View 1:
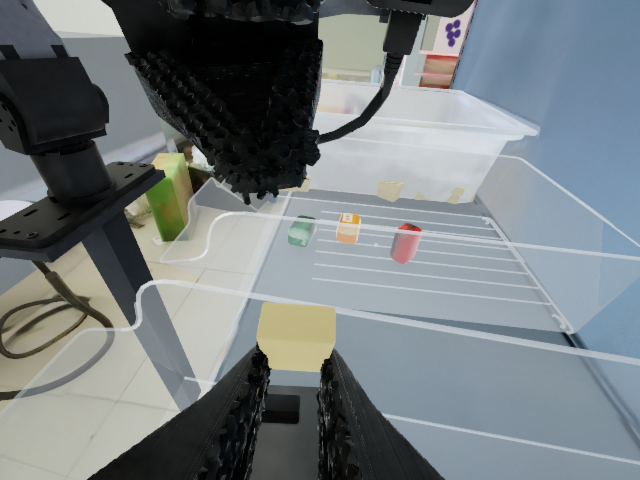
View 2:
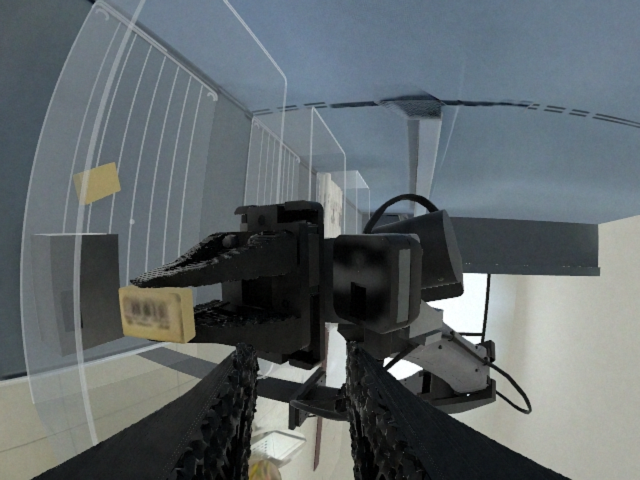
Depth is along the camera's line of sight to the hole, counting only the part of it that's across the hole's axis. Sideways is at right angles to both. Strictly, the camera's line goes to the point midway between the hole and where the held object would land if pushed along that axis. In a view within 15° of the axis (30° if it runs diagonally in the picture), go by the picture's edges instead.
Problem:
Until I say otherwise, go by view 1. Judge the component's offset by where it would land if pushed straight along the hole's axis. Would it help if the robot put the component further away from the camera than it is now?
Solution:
Yes

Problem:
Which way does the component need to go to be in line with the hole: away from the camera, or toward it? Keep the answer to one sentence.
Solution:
It needs to go away from the camera.

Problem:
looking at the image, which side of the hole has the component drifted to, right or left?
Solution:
right

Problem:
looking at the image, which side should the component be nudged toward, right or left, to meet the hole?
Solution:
left

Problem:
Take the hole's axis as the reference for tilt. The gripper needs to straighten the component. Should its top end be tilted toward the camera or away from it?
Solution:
away

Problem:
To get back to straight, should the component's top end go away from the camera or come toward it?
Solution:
Away

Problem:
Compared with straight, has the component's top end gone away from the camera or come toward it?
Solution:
Toward
